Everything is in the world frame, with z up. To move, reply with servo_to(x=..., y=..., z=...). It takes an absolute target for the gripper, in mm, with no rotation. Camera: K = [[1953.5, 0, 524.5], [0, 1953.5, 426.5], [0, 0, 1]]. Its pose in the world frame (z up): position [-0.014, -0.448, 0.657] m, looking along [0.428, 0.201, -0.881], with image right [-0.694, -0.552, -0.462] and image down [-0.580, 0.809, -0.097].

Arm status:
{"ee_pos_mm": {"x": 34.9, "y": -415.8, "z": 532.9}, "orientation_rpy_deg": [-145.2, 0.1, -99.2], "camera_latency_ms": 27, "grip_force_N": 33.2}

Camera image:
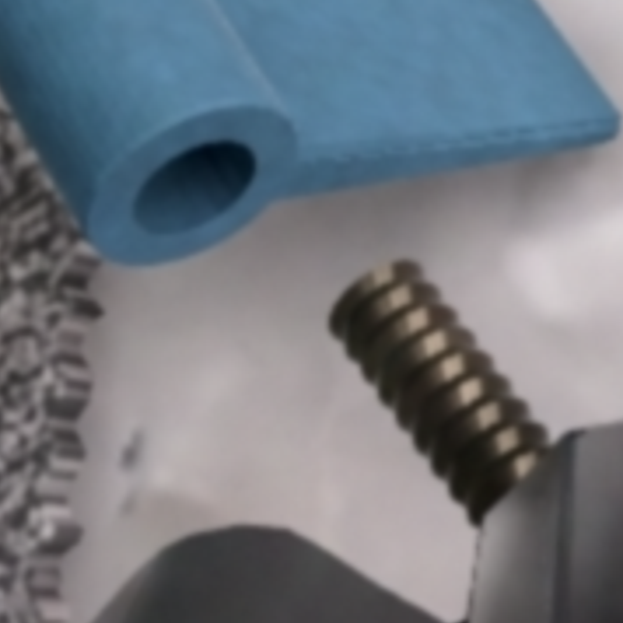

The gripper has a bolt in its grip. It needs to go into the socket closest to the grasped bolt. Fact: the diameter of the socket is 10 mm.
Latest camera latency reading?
27 ms

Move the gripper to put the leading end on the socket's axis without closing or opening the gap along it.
servo_to(x=36.2, y=-411.4, z=539.7)
